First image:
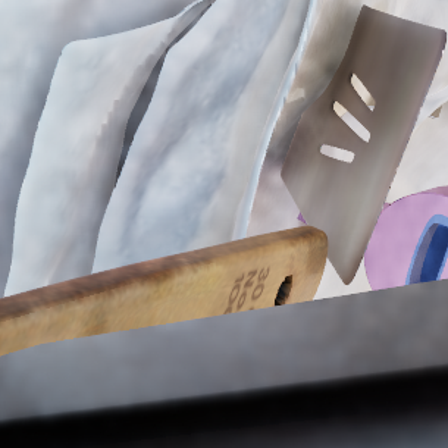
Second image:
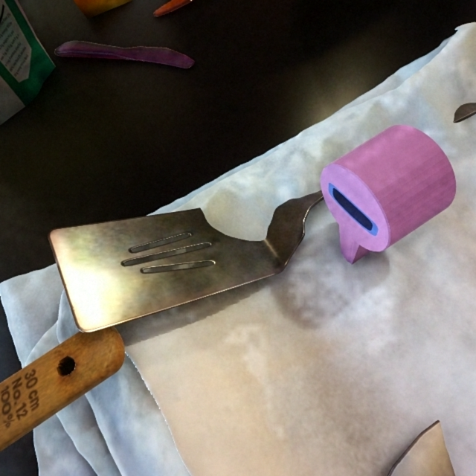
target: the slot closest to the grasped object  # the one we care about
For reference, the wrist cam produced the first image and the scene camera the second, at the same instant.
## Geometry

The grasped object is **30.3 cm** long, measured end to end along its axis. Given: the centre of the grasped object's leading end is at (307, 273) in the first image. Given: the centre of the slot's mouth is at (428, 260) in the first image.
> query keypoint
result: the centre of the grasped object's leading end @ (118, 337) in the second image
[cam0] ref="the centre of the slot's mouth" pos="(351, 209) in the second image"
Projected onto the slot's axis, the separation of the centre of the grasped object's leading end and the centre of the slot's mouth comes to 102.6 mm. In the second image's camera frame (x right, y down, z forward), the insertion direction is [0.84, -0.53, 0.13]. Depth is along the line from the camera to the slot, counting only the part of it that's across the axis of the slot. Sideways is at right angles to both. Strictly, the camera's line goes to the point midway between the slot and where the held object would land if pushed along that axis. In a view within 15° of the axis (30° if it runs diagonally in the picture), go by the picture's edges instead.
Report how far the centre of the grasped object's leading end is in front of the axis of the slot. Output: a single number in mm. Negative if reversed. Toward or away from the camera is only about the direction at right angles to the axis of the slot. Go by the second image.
-7.9
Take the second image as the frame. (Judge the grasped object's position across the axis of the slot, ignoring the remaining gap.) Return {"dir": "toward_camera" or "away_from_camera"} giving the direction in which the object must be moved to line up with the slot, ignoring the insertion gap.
{"dir": "toward_camera"}
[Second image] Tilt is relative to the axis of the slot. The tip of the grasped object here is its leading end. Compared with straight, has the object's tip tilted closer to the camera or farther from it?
Closer to the camera.
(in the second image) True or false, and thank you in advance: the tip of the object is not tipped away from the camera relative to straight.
True
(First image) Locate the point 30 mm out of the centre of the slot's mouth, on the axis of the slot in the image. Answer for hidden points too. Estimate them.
(401, 274)
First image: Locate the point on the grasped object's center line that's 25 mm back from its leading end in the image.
(258, 290)
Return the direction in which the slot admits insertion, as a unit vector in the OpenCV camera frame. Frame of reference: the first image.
[0.42, 0.00, 0.91]
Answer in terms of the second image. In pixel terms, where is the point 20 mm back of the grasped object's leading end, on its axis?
(72, 368)
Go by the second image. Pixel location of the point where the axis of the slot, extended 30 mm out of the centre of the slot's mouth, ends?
(288, 249)
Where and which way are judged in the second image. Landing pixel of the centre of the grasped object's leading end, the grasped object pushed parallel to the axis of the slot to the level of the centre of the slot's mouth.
(335, 200)
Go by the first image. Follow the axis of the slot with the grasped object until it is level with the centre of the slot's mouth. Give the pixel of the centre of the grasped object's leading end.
(427, 224)
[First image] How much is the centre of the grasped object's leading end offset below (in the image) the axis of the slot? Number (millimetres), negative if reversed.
-9.4
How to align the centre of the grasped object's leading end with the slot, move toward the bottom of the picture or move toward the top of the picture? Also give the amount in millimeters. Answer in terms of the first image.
9.4 mm down
